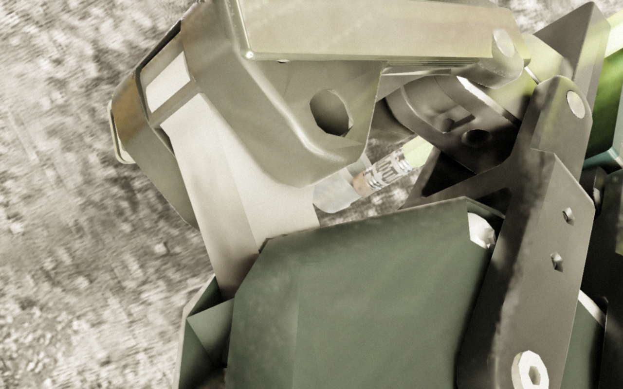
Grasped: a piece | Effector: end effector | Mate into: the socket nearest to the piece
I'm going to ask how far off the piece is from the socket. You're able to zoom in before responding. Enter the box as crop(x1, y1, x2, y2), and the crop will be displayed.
crop(320, 120, 440, 240)
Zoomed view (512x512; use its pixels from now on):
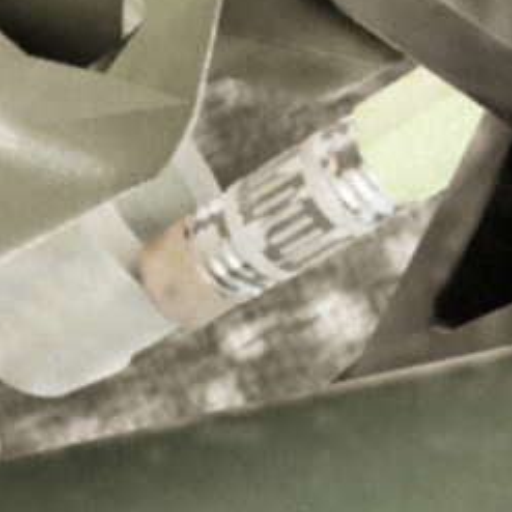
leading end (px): [169, 286]
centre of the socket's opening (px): [152, 197]
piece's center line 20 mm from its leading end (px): [396, 149]
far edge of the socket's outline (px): [184, 178]
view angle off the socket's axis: 58°
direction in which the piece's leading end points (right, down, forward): [-0.69, 0.43, 0.58]
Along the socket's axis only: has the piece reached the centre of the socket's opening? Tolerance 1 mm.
yes
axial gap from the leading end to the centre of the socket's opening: 0.5 mm
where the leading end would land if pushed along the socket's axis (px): [164, 289]
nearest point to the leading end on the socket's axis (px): [157, 194]
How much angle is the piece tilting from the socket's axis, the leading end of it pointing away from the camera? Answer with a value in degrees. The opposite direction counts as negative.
-1
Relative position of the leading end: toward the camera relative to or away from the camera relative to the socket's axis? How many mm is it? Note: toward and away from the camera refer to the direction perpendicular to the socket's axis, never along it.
toward, 5.0 mm
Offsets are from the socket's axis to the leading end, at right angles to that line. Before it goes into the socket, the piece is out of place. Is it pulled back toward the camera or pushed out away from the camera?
Pulled back
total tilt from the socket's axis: 1°
